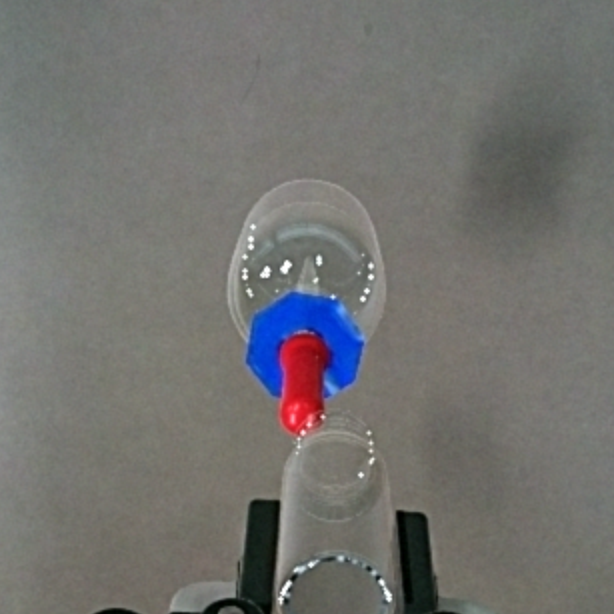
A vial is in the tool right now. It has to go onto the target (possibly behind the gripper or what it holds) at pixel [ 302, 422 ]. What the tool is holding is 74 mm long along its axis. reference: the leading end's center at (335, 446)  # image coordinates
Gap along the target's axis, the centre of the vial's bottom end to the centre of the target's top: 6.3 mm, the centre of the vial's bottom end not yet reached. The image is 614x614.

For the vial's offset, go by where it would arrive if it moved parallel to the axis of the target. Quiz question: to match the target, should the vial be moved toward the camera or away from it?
Toward it
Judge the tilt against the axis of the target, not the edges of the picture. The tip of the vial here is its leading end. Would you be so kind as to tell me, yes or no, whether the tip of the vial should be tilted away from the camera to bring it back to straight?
No
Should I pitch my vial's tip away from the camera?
No.
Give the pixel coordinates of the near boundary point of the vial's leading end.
(335, 407)
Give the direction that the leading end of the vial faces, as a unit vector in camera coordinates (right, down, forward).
[0.02, -0.48, 0.88]
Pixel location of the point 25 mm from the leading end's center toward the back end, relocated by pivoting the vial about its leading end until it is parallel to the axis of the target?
(335, 497)
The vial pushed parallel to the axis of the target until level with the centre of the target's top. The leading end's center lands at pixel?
(334, 434)
